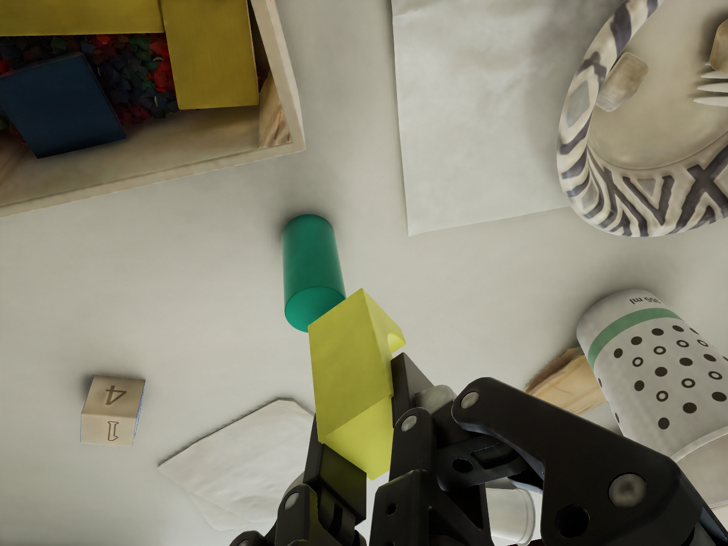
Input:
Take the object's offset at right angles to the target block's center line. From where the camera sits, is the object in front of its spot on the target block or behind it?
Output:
in front
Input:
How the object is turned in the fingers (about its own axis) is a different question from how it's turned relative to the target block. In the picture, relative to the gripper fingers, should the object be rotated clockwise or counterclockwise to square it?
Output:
It should be rotated counterclockwise.
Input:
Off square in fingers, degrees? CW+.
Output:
+2°
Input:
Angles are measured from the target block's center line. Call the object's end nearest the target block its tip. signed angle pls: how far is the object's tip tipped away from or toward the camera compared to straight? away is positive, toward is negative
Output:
+7°
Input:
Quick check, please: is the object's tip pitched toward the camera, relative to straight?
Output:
No
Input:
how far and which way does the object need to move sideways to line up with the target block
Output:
15.5 mm left
